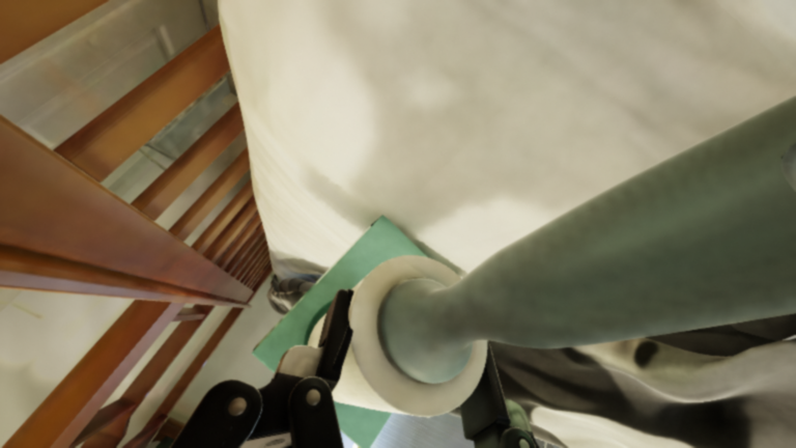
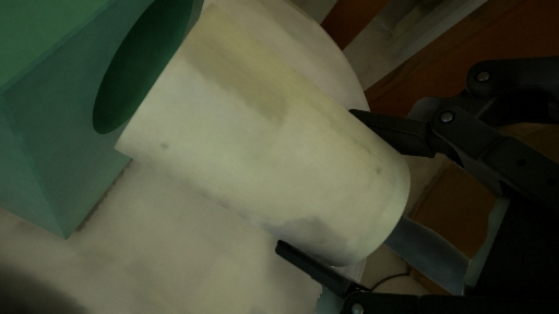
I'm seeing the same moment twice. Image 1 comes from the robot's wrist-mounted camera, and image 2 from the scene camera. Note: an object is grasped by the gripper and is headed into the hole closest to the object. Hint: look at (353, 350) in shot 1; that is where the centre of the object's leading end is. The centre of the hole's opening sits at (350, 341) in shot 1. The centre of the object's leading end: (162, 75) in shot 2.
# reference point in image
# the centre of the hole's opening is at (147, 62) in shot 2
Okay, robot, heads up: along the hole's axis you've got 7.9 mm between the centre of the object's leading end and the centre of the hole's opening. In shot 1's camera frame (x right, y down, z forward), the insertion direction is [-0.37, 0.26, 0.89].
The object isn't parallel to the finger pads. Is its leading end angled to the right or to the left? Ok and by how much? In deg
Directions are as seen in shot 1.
left, 1°
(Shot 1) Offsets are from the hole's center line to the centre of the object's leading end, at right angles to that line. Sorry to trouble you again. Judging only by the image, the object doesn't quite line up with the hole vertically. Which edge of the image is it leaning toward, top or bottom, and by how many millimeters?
Bottom, 5.1 mm
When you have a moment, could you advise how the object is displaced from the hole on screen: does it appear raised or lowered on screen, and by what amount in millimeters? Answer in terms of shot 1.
Lowered, 5.1 mm
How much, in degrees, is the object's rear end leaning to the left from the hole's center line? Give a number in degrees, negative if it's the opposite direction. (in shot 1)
-3
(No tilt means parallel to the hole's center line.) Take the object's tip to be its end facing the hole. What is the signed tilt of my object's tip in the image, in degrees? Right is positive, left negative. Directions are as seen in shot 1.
-3°
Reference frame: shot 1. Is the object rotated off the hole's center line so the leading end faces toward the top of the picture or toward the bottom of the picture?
down
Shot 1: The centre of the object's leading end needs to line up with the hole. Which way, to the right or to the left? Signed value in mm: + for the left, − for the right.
0.7
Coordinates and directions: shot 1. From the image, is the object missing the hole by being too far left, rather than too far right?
No
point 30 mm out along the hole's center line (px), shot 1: (361, 345)
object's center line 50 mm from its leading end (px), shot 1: (380, 341)
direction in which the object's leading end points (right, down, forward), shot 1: [-0.41, 0.44, 0.80]
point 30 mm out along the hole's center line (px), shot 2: (218, 106)
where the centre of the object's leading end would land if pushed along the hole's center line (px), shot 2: (142, 62)
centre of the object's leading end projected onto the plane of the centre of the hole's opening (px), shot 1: (351, 349)
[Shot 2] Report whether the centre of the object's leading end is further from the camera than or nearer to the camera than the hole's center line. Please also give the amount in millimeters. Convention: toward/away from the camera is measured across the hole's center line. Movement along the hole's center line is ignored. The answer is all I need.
nearer, 5.0 mm
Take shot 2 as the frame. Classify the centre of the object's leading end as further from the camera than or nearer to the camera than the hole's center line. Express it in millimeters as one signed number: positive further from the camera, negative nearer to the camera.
-5.0
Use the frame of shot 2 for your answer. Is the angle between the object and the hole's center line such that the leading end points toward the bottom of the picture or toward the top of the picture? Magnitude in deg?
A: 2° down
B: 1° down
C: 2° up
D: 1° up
C
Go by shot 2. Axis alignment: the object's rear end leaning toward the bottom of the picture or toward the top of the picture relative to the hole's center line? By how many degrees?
down, 2°
